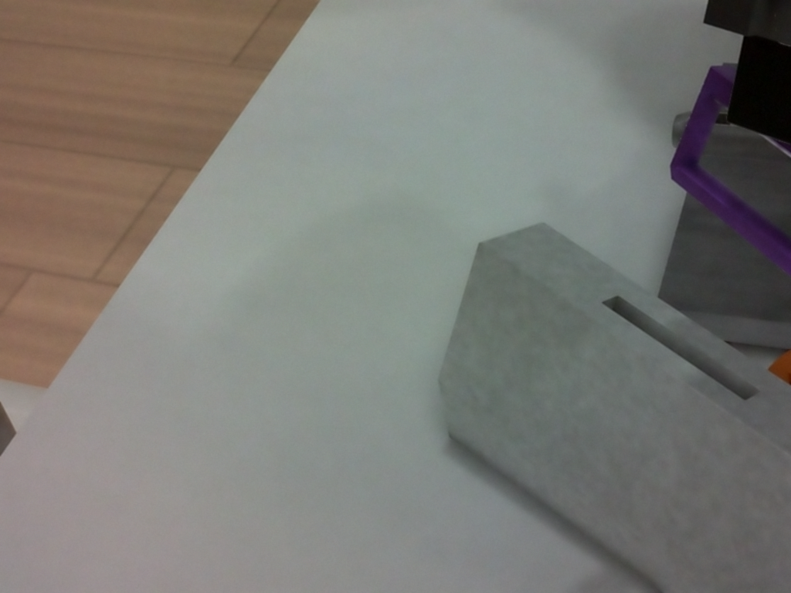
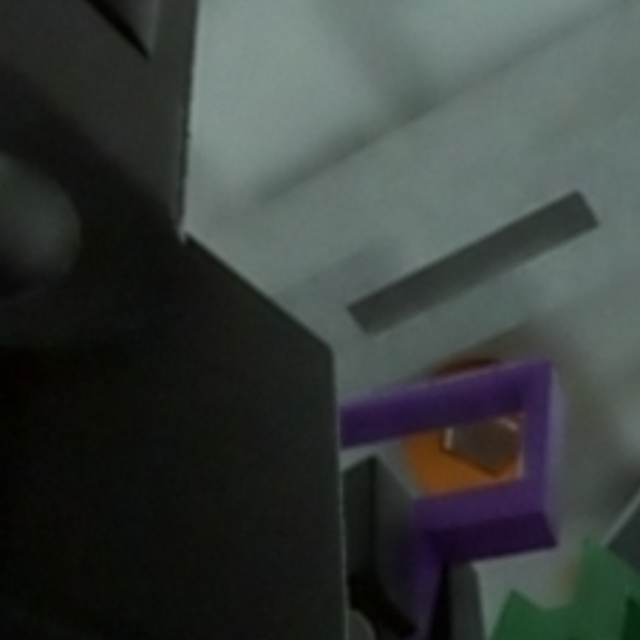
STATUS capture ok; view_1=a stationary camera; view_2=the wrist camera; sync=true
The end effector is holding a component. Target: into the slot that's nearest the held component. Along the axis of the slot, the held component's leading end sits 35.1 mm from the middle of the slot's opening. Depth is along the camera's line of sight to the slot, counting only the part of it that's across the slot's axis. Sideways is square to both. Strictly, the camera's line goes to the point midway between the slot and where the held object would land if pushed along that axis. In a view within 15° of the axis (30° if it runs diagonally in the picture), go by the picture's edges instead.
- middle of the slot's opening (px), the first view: [678, 345]
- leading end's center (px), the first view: [736, 226]
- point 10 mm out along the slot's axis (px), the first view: [693, 309]
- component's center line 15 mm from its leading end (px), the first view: [764, 164]
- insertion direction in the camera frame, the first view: [-0.22, 0.82, 0.52]
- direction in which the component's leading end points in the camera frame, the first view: [-0.25, 0.81, 0.53]
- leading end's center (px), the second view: [400, 399]
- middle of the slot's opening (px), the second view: [468, 267]
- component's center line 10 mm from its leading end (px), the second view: [388, 453]
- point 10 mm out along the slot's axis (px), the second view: [464, 303]
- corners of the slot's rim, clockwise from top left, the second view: [343, 306], [578, 189], [601, 225], [368, 338]
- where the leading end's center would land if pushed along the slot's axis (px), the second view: [427, 254]
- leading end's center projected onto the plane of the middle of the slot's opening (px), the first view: [681, 361]
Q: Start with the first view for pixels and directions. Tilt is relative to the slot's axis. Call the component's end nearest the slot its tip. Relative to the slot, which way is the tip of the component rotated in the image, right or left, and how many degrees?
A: Left, 2 degrees
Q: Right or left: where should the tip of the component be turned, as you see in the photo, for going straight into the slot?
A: right
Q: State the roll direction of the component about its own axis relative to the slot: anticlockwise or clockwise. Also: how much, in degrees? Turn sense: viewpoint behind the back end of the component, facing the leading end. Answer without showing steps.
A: 12° clockwise
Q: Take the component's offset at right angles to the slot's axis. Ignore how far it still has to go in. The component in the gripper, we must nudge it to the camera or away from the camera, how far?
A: Away from the camera, 6.1 mm.
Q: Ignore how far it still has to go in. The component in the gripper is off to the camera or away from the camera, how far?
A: To the camera, 6.1 mm.
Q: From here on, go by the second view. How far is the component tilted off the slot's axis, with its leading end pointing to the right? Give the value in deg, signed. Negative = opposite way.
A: 1
